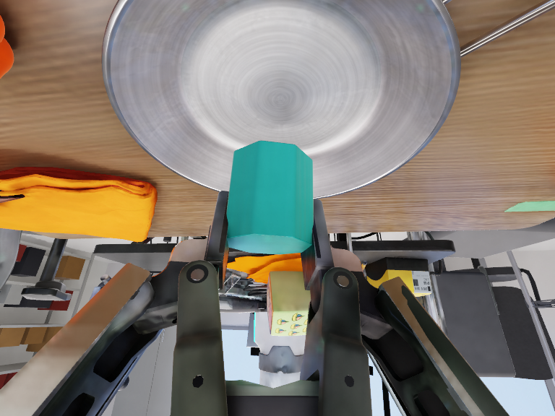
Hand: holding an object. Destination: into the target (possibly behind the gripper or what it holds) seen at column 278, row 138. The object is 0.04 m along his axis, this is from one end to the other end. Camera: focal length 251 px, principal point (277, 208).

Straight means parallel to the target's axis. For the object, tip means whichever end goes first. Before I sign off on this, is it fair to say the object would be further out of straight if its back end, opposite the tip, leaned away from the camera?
Yes

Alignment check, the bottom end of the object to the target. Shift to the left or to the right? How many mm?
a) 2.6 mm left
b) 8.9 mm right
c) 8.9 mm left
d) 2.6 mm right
d

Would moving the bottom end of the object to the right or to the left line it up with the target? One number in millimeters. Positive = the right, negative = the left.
2.6

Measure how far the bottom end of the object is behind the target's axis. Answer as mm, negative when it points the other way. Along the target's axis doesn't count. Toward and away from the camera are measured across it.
11.6

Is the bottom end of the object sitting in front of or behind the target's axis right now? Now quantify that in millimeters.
Behind, 11.6 mm
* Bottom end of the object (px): (272, 164)
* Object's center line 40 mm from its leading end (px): (267, 245)
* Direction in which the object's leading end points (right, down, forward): [0.04, -0.94, 0.35]
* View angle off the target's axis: 51 degrees
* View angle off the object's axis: 60 degrees
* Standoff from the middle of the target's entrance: 6.7 mm
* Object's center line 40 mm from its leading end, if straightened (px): (269, 244)
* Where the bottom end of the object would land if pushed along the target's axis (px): (272, 153)
